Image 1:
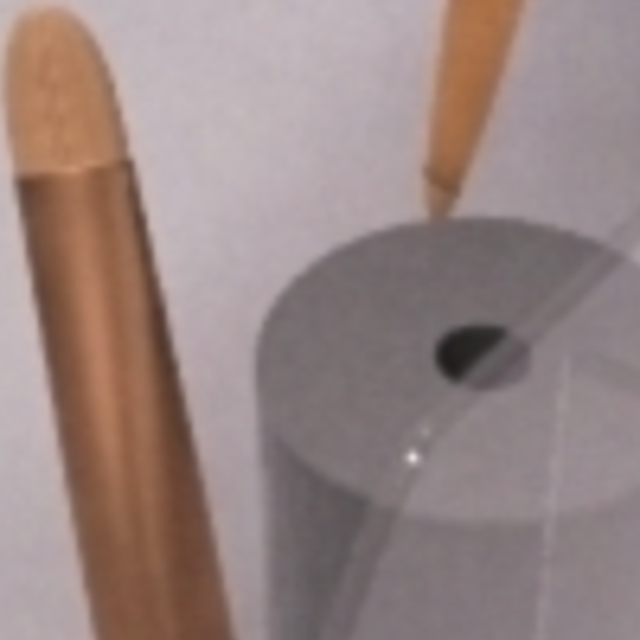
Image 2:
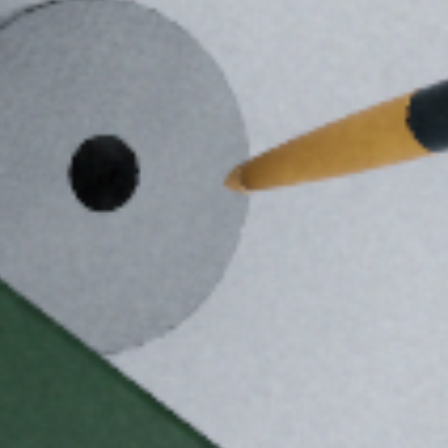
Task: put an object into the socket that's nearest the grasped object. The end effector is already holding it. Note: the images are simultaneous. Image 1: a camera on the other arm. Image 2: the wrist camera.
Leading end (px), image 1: (433,226)
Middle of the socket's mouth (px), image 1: (483,356)
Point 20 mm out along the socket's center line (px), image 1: (496,198)
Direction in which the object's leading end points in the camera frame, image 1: [-0.13, 0.61, 0.78]
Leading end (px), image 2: (223,184)
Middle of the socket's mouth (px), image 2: (104,173)
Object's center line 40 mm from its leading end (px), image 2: (421,123)
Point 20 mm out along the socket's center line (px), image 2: (196,166)
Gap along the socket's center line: 18 mm
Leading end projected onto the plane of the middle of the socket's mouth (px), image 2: (142,190)
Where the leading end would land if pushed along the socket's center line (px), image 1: (426,364)
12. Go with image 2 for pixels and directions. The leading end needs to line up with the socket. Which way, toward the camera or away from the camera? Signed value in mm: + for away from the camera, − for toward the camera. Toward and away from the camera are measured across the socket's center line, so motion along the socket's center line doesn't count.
-5
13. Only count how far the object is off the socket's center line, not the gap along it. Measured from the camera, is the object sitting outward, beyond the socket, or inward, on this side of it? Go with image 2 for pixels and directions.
Outward
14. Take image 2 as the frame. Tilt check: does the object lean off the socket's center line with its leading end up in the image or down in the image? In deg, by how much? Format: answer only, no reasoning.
Down, 8°
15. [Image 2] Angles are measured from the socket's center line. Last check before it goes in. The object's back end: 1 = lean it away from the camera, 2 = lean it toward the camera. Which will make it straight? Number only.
1
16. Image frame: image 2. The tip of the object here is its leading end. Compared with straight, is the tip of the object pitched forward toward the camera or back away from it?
The tip is pitched back away from the camera.
